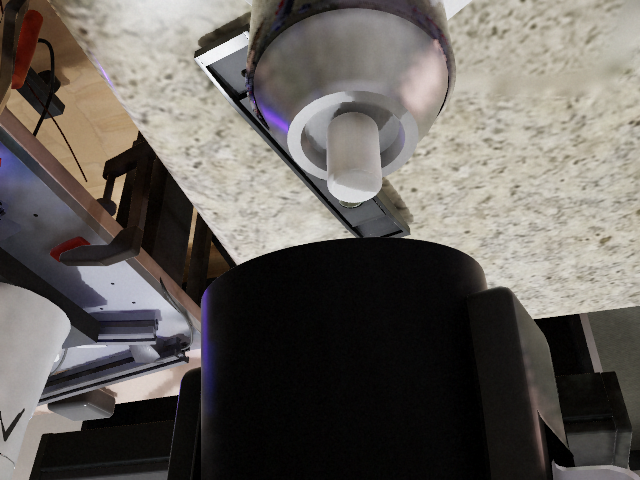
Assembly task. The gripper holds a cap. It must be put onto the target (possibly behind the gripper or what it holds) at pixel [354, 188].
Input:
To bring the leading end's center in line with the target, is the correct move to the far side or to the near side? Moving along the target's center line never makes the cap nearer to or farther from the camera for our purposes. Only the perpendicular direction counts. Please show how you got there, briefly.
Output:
Leading end at [343, 299], target at [354, 188]
Gap along the axis ≈ 30.2 mm
Pushed straight on, it lands at [339, 174]
Its miss has a component of 13.9 px to the near side
Scale that way ≈ 3.06 px/mm
Offset = 13.9 / 3.06 = 4.5 mm
Answer: far side

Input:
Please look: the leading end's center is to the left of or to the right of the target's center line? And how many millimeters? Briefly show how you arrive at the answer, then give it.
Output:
Leading end at [343, 299], target at [354, 188]
Gap along the axis ≈ 30.2 mm
Pushed straight on, it lands at [339, 174]
Its miss has a component of 14.1 px left
Scale that way ≈ 4.69 px/mm
Offset = 14.1 / 4.69 = 3.0 mm
Answer: left, 3.0 mm

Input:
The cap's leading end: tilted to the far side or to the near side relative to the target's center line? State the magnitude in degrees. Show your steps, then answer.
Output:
Leading end at [343, 299]
20 mm back along its center line: [355, 409]
If it were straight, that would be at [345, 404]
The difference has a component of 6.9 px to the far side
At about 2.18 px/mm, that's 6.9 / 2.18 = 3.2 mm
Its tail end leans asin(3.2 / 20) = 9° that way, so its leading end points to the near side
Answer: near side, 9 degrees

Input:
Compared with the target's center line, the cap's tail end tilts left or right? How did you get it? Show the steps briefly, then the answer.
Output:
Leading end at [343, 299]
20 mm back along its center line: [355, 409]
If it were straight, that would be at [345, 404]
The difference has a component of 9.2 px right
At about 5.98 px/mm, that's 9.2 / 5.98 = 1.5 mm
Its tail end leans asin(1.5 / 20) = 4° that way, so its leading end points left
Answer: right

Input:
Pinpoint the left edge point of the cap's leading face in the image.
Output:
[204, 313]

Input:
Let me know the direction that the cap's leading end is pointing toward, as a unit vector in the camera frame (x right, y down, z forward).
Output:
[-0.09, -0.89, 0.44]

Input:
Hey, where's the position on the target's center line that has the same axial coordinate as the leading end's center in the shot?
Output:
[359, 311]
